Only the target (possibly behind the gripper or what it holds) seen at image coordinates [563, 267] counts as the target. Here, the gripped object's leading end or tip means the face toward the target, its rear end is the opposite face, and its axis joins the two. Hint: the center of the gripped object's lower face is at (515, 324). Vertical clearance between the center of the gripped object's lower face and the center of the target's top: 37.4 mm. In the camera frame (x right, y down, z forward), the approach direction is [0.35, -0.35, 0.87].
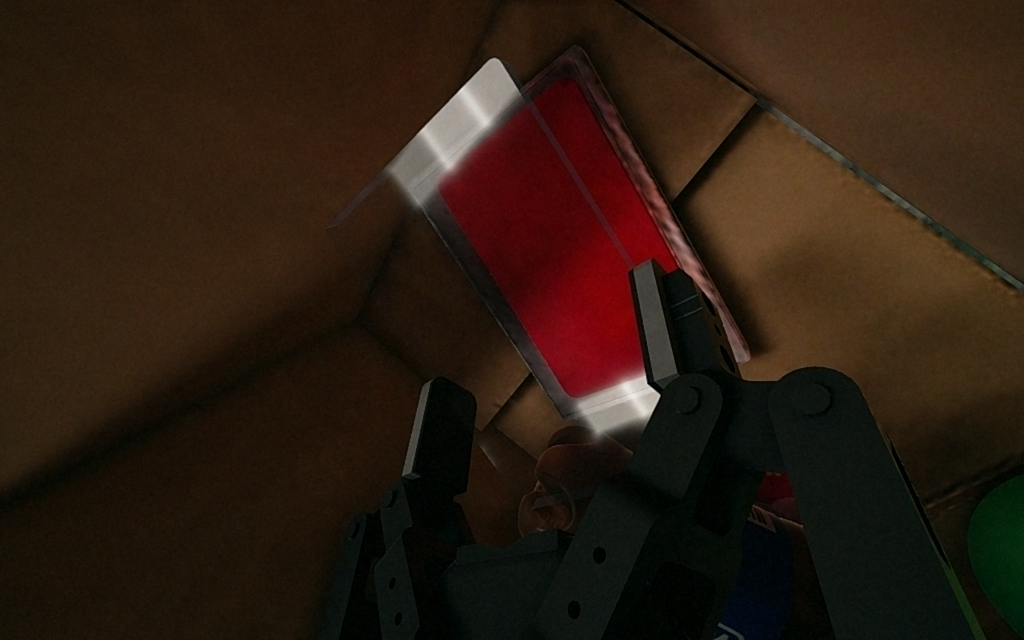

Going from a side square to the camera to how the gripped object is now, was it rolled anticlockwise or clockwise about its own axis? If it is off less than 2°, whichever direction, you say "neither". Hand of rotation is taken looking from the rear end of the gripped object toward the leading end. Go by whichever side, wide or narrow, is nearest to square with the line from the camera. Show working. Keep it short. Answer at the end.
Across its leading end, its midline runs from (403, 155) to (618, 479)
Square to the camera, that would run from (383, 182) to (650, 468)
So it's rolled about 11° clockwise
=> clockwise
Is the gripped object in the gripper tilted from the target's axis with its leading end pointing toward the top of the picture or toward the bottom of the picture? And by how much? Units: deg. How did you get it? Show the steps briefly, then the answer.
Leading end at (515, 324)
10 mm back along its center line: (502, 336)
If it were straight, that would be at (504, 336)
The difference has a component of 0.8 px toward the bottom of the picture
At about 2.98 px/mm, that's 0.8 / 2.98 = 0.3 mm
Its rear end leans asin(0.3 / 10) = 2° that way, so its leading end points toward the top of the picture
=> 2° up
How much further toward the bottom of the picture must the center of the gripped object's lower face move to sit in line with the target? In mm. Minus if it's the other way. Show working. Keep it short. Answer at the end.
Leading end at (515, 324), target at (563, 267)
Gap along the axis ≈ 37.4 mm
Pushed straight on, it lands at (547, 291)
Its miss has a component of 25.1 px toward the bottom of the picture
Scale that way ≈ 2.43 px/mm
Offset = 25.1 / 2.43 = 10.3 mm
=> -10.3
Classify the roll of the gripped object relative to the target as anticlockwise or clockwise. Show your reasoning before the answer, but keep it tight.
Across its leading end, its midline runs from (403, 155) to (618, 479)
Matched to the target, that would run from (408, 150) to (612, 481)
So it's rolled about 2° anticlockwise
=> anticlockwise
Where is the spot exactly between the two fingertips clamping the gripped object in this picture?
(537, 334)
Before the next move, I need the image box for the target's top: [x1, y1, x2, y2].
[410, 52, 738, 421]
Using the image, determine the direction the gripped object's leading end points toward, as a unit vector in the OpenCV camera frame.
[0.41, -0.37, 0.83]
